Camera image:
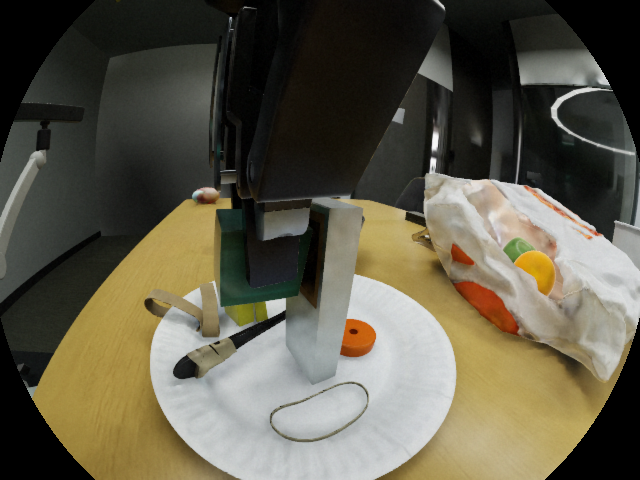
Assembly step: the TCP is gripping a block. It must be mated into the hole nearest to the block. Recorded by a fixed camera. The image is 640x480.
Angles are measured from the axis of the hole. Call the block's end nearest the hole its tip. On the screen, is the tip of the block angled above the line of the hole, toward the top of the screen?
No

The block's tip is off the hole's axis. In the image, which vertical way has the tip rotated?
Down

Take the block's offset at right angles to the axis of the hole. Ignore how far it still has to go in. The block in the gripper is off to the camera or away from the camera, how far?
Away from the camera, 3 mm.

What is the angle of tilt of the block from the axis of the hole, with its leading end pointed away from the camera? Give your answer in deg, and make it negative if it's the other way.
3.0

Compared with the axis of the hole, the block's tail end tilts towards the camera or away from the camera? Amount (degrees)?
3.0° towards

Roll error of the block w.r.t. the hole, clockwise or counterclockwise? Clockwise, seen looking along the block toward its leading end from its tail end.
clockwise

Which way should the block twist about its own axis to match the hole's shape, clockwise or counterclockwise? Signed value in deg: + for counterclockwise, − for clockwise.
9.5

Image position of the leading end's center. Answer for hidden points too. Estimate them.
[295, 251]

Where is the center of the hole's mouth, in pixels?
[303, 253]

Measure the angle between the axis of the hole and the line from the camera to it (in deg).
64.7

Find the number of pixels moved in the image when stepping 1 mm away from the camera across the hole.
0.8

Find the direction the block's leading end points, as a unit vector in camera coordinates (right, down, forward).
[0.84, -0.03, 0.54]

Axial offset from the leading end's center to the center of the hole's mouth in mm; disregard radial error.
3 mm

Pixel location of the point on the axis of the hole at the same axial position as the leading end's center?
[297, 253]

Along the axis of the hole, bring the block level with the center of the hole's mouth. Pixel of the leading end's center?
[300, 250]
